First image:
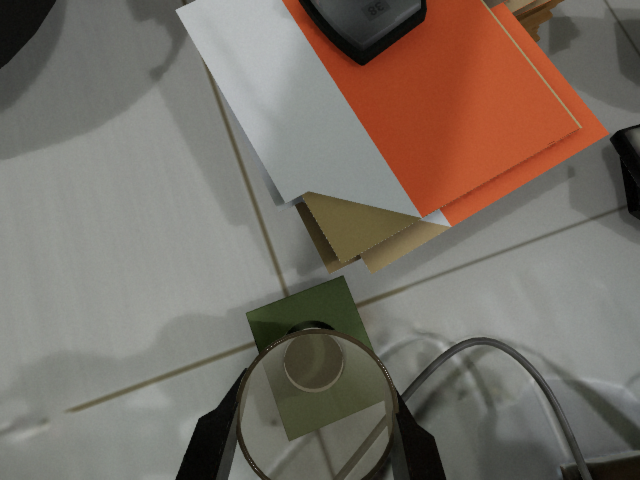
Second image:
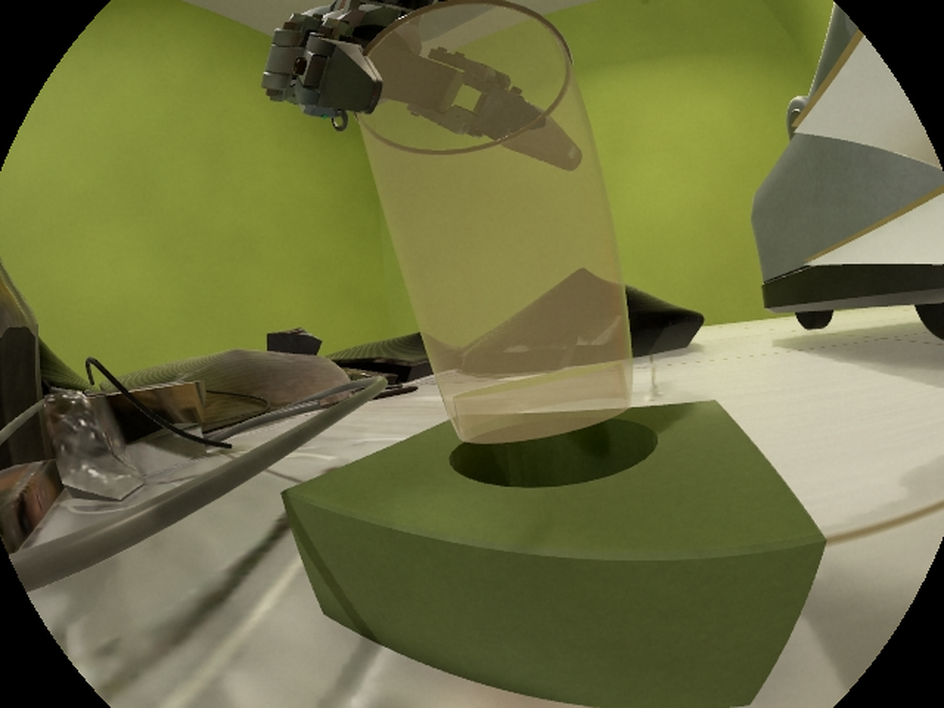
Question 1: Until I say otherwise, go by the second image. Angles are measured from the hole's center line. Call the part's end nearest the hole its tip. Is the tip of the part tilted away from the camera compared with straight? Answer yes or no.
no

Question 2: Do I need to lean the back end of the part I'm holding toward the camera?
Yes.

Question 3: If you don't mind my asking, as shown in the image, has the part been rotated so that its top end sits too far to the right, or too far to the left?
Its top end sits 5.1° too far to the left.

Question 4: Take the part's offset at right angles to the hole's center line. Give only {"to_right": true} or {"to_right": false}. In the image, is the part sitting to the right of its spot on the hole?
{"to_right": false}

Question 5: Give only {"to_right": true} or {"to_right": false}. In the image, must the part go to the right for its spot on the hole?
{"to_right": true}
